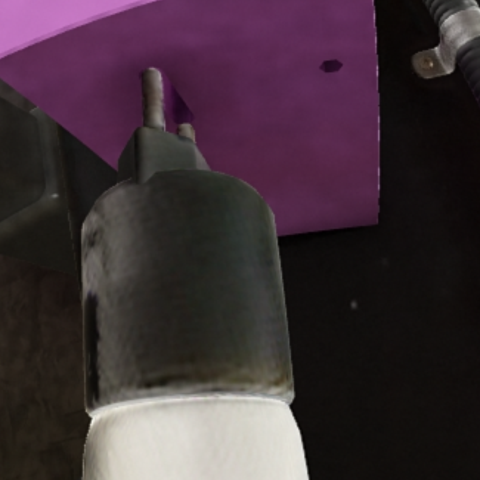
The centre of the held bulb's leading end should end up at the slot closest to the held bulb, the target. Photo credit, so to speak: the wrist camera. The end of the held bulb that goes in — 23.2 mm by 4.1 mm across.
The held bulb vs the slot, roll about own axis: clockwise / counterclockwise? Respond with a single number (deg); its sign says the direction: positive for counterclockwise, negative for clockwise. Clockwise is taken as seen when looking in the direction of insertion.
0
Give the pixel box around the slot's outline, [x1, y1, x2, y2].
[139, 67, 194, 124]
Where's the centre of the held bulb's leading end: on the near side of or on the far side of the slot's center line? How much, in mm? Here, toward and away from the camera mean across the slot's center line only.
2.8 mm to the near side
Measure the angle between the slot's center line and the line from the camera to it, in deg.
56
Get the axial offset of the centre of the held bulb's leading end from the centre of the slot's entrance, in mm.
2.7
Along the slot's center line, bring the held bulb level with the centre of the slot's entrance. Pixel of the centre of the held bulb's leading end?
(167, 91)
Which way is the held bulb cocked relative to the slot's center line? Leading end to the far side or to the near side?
far side
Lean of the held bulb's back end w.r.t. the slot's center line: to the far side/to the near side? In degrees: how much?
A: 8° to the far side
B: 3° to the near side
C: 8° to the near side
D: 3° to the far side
C
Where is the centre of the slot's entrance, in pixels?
(168, 98)
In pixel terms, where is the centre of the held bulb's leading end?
(168, 101)
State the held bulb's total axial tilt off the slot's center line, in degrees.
8
